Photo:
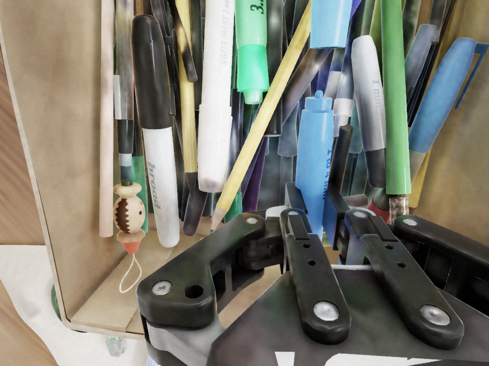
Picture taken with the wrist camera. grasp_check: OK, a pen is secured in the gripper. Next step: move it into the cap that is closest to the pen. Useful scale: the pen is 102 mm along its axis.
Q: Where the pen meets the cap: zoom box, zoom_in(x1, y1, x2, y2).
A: zoom_in(250, 0, 460, 210)
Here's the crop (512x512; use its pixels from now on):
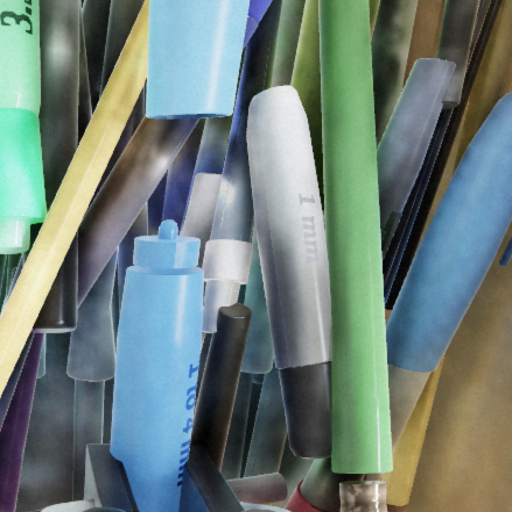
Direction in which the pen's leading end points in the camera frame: [-0.01, -0.92, -0.38]
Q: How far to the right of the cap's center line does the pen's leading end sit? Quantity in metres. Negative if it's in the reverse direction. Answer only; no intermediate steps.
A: -0.0021
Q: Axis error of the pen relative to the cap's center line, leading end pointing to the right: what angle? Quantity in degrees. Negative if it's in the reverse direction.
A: 0
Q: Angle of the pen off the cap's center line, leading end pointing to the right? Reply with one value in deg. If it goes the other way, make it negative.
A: 0
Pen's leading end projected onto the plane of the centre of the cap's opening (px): (177, 116)
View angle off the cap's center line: 87°
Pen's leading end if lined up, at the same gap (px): (179, 219)
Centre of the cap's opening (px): (188, 116)
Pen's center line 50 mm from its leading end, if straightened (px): (150, 450)
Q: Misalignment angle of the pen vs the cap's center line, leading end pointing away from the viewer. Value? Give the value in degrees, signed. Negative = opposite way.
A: -1
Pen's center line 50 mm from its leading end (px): (150, 449)
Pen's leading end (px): (168, 219)
